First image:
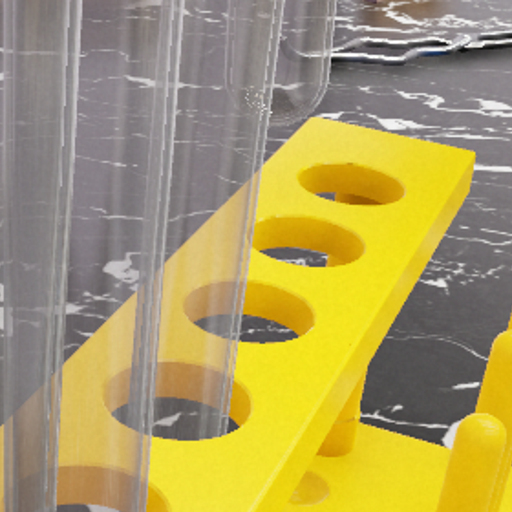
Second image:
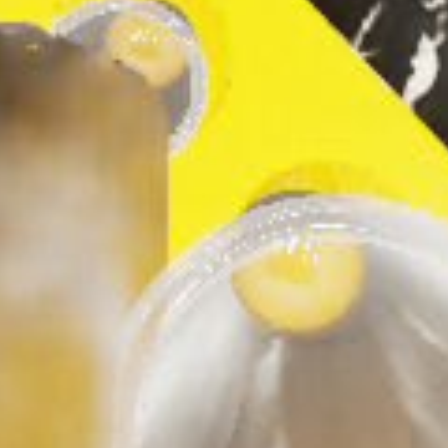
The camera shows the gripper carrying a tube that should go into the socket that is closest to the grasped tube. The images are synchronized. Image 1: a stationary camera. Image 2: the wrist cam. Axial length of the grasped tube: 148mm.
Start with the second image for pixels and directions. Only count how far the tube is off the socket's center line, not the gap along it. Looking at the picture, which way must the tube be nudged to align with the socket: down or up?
Down
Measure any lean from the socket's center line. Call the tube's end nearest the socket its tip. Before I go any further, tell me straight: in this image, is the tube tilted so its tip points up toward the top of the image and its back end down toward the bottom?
No
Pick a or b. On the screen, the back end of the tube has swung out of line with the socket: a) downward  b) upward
b
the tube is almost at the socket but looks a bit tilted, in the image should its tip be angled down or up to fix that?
its tip should be angled up.
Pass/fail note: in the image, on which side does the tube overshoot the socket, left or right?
Left
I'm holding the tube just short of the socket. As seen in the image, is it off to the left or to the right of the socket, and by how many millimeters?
To the left, 5.0 mm
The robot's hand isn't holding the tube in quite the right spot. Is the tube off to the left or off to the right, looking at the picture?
It's off to the left.
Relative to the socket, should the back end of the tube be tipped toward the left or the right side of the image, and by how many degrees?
Toward the right side, 2 degrees
